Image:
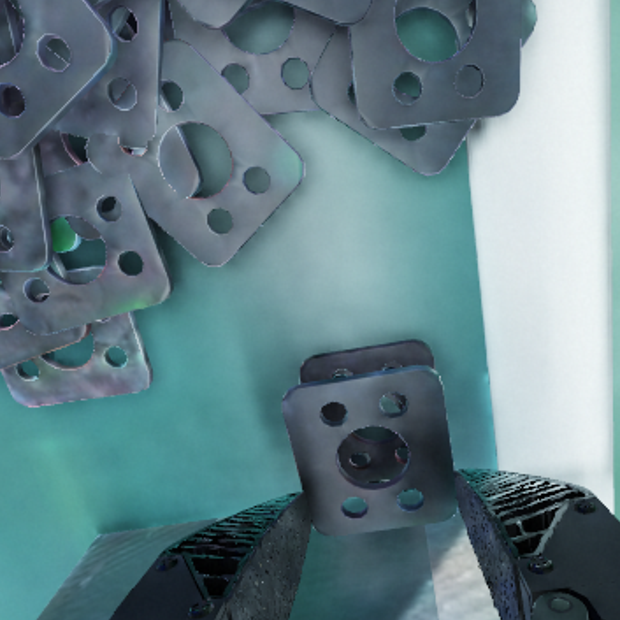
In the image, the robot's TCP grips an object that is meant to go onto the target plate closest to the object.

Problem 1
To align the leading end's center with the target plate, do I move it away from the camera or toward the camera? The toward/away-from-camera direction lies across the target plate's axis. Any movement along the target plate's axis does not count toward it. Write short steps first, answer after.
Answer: Leading end at (373, 453), target plate at (375, 418)
Gap along the axis ≈ 27.9 mm
Pushed straight on, it lands at (372, 411)
Its miss has a component of 6.9 px toward the camera
Scale that way ≈ 2.26 px/mm
Offset = 6.9 / 2.26 = 3.1 mm
Final answer: Away
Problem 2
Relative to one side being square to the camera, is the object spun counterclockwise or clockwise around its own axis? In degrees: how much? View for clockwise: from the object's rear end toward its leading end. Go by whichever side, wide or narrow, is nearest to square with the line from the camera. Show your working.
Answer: Across its leading end, its midline runs from (298, 464) to (450, 442)
Square to the camera, that would run from (296, 454) to (450, 452)
So it's rolled about 9° counterclockwise
Final answer: 9° counterclockwise
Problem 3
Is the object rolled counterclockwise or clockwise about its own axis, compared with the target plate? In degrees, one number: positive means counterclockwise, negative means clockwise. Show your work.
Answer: Across its leading end, its midline runs from (298, 464) to (450, 442)
Matched to the target plate, that would run from (297, 464) to (450, 442)
So it's rolled about 0°
Final answer: 0
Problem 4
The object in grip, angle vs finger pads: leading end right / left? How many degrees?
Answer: Can't tell exactly from this view: probably between 23° left and 23° right. I'd look again from closer, or from another side.
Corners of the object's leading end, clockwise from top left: (277, 387), (438, 361), (460, 514), (315, 534)
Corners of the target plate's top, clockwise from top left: (294, 360), (432, 338), (450, 472), (325, 489)
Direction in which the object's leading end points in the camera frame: [0.02, -0.31, 0.95]
